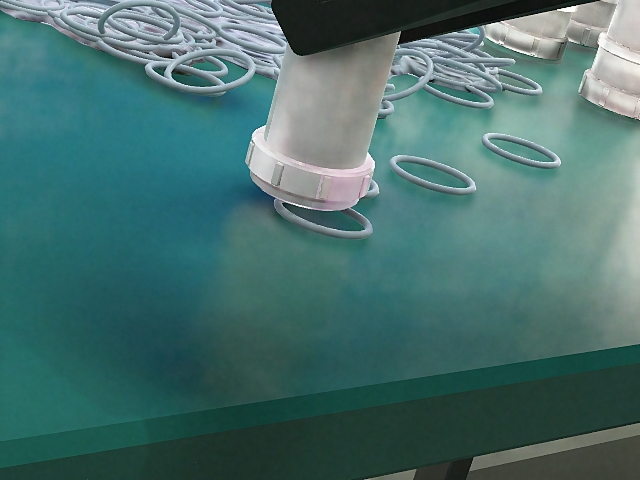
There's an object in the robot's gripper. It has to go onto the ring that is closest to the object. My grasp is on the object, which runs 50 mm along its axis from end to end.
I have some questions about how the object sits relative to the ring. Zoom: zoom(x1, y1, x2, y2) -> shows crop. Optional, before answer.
zoom(190, 30, 450, 290)
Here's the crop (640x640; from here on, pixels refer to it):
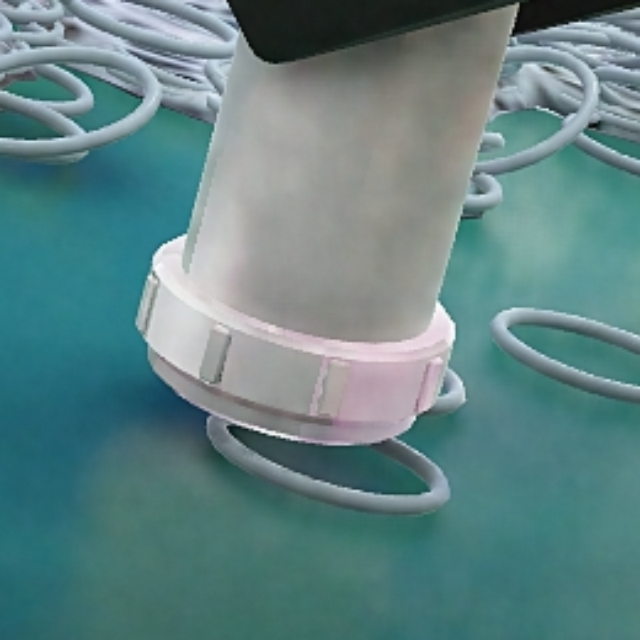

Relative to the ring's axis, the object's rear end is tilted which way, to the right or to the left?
left

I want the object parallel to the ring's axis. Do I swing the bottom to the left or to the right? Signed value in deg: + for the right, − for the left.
-2

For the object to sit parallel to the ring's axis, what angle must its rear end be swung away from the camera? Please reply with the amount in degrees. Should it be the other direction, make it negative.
4

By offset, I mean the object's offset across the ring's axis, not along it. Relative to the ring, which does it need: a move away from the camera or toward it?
toward

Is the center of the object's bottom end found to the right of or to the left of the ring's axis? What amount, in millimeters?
left, 6.4 mm

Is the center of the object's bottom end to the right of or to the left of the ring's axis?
left

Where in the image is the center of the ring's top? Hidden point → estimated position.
[331, 450]

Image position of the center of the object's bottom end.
[280, 389]

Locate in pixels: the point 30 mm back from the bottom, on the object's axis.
[356, 100]

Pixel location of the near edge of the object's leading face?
[264, 436]

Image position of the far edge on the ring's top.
[340, 415]

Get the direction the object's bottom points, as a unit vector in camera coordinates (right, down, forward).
[-0.24, 0.90, 0.37]

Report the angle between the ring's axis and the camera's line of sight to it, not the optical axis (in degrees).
73°

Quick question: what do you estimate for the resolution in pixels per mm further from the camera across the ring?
3.0

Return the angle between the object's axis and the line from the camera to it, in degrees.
69°

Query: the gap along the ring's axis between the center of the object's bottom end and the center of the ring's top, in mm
2.8 mm

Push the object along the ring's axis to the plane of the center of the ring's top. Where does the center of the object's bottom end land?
[271, 415]

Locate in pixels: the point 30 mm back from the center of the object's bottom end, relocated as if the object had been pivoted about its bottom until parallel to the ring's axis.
[369, 97]
